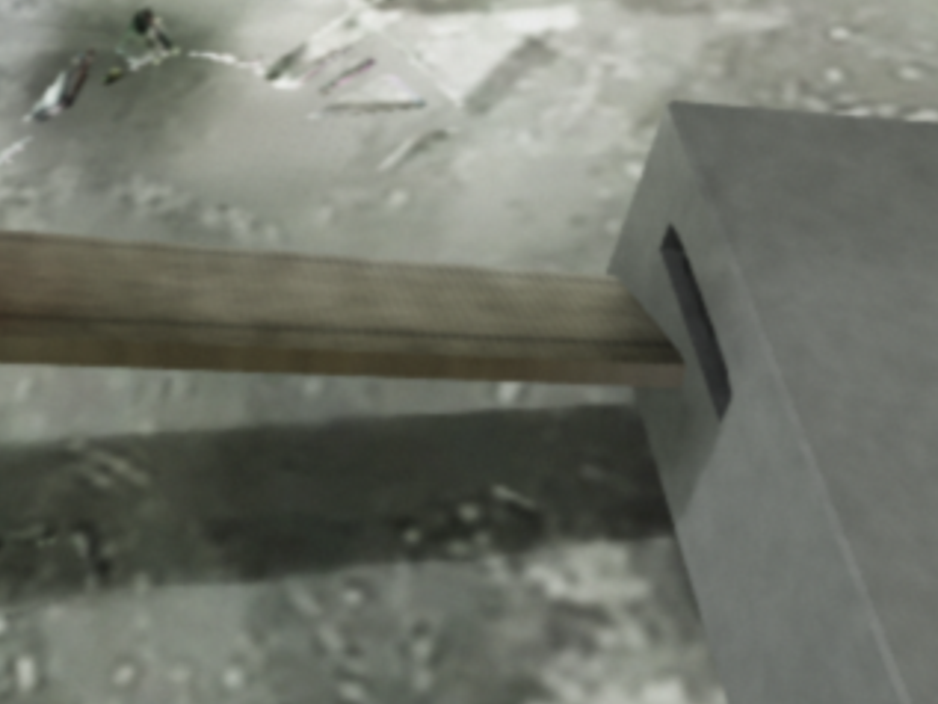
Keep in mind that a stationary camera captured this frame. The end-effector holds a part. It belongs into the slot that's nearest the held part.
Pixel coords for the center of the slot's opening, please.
x=695, y=314

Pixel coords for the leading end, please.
x=645, y=325

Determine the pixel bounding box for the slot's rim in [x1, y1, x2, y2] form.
[659, 226, 732, 416]

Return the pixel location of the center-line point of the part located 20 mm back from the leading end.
x=387, y=309

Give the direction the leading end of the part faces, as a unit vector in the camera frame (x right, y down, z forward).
[0.99, 0.07, 0.12]

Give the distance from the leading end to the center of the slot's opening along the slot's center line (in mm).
4.5

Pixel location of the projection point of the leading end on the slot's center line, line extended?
x=638, y=310

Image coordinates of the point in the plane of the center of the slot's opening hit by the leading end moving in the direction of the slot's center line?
x=702, y=329

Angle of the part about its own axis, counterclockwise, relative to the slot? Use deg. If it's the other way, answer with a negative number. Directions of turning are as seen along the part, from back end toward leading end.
+21

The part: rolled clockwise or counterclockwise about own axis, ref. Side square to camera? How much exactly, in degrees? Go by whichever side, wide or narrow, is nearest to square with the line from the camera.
22° clockwise

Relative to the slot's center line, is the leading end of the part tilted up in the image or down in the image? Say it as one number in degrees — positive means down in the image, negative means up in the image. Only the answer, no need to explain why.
0

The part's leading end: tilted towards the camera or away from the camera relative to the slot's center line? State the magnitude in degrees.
1° away

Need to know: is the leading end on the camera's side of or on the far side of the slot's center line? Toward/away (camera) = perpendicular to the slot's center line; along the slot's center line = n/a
Camera's side

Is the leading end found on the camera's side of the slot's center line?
Yes
